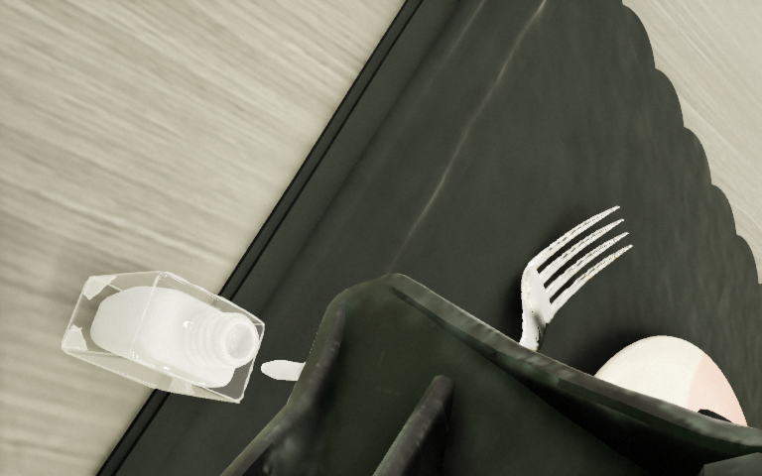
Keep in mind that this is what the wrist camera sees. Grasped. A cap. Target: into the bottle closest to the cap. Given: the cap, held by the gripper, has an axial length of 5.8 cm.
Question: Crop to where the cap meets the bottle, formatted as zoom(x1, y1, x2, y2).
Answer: zoom(140, 270, 320, 450)
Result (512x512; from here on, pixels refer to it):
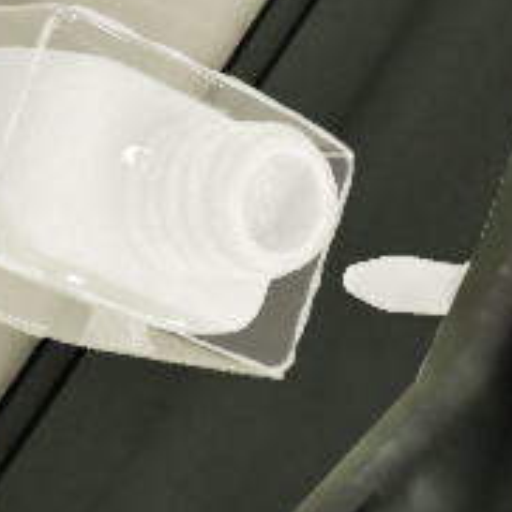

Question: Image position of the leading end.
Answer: [357, 278]

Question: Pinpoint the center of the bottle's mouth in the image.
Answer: [284, 203]

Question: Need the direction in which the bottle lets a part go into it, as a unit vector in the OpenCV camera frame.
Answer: [-0.73, 0.04, 0.69]

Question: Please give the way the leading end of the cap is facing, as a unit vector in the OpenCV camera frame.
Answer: [-0.71, 0.02, 0.70]

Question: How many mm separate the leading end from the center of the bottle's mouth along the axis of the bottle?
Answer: 14.8 mm

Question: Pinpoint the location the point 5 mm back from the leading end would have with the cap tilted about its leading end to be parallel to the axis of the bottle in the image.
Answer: [405, 282]

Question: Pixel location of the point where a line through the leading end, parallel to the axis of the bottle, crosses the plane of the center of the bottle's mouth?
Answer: [225, 267]

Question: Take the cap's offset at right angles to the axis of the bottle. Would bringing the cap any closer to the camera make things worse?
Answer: Yes

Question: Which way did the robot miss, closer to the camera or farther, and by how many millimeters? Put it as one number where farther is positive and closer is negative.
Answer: -4.8 mm

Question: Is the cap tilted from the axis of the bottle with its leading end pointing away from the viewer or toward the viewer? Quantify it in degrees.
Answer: 0.9° away
